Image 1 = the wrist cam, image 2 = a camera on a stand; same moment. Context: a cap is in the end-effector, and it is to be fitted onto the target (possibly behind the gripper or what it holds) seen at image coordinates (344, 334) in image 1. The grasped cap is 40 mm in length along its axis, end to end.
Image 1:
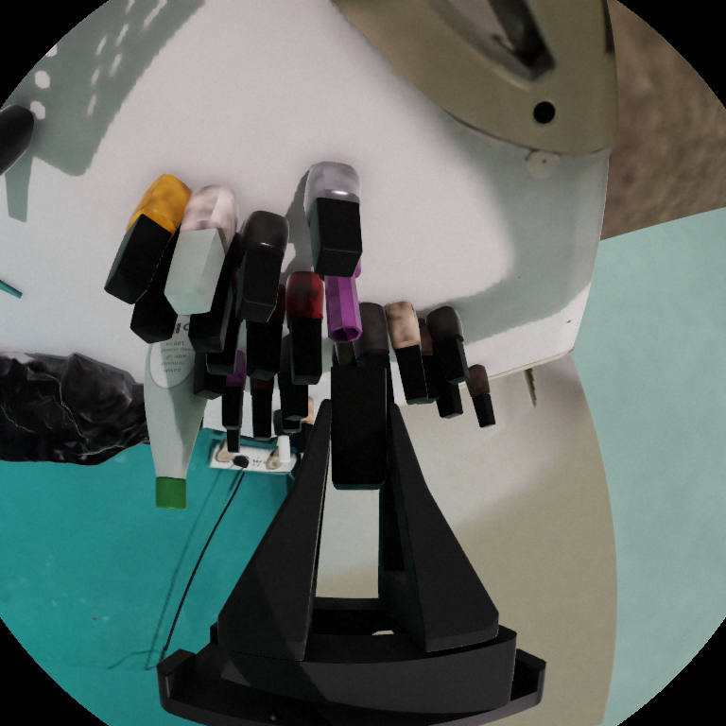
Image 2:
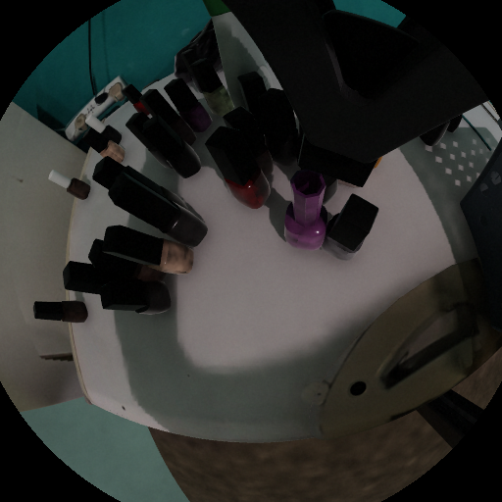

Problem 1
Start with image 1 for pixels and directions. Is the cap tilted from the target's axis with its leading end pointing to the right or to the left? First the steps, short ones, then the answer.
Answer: Leading end at (357, 379)
30 mm back along its center line: (358, 458)
If it were straight, that would be at (367, 459)
The difference has a component of 8.9 px to the left
At about 2.94 px/mm, that's 8.9 / 2.94 = 3.0 mm
Its tail end leans asin(3.0 / 30) = 6° that way, so its leading end points to the right
Final answer: right
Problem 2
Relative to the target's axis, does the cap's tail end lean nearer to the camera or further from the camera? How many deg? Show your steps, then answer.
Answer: If it were straight, the cap would be seen about 68° from end-on
It's seen about 62° from end-on
Its tail end leans 68 - 62 = 6° nearer to the camera, so its leading end points further from the camera
Final answer: 6 degrees nearer
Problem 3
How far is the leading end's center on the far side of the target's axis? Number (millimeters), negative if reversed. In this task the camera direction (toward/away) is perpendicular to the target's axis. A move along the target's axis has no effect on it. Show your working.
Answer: Image 1: leading end at (357, 379), target at (344, 334)
Image 2: leading end at (335, 153), target at (307, 182)
Let g be the gap along the axis, d the offset away from image 1's camera, and s the offset to the right in image 1
s ≈ 3.1 mm
In image 1 it looks 17.2 mm out along the axis: 0.86 g + 0.51 d - 0.01 s = 17.2
In image 2 it looks 8.2 mm across the axis (right is positive): -0.99 d - 0.14 s = 8.2
Solving: g = 25.2 mm, d = -8.7 mm
Final answer: -8.7
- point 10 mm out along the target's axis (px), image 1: (347, 355)
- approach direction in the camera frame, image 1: [-0.12, -0.90, 0.42]
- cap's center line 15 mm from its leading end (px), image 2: (348, 113)
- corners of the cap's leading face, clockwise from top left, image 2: (309, 126), (366, 144), (363, 188), (296, 166)
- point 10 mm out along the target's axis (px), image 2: (308, 168)
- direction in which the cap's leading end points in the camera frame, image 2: [0.10, 0.27, 0.96]
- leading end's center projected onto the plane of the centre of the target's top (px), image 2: (327, 192)
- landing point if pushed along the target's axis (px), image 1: (351, 323)
